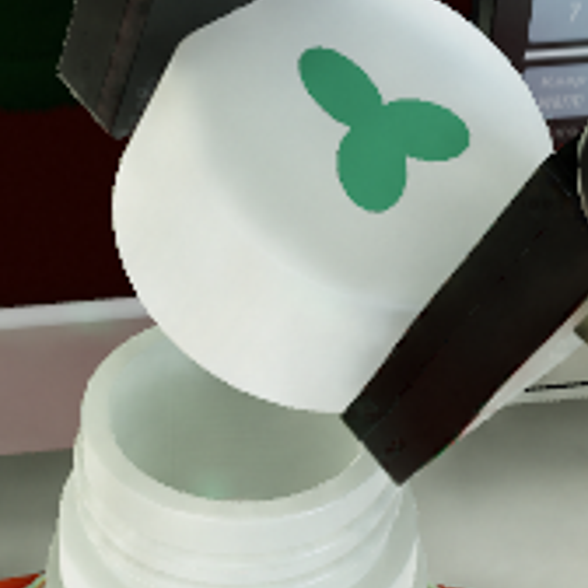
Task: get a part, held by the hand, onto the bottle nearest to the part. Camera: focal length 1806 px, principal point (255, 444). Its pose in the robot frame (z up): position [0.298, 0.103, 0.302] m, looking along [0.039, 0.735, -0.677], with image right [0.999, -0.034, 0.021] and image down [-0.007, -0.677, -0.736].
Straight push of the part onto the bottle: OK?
No. Swing the part's top 19° left and 19° farther from the camera, pivoting on its bottom. Shift the part 3.9 mm left and 8.6 mm closer to the camera. Then slide it straight on.
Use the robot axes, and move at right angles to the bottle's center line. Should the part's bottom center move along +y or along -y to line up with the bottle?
-y
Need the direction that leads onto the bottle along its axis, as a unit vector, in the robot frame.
[0.00, 0.00, -1.00]
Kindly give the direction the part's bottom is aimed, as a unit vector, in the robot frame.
[-0.30, 0.33, -0.89]
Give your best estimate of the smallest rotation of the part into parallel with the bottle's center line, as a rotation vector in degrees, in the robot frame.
[-20, -18, 0]
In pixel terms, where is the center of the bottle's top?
(241, 406)
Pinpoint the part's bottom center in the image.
(295, 245)
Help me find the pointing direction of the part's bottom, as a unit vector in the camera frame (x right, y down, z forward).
[-0.33, 0.43, 0.84]
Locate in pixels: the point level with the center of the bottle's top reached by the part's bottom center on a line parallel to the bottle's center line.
(291, 340)
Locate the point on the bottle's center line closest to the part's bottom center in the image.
(243, 310)
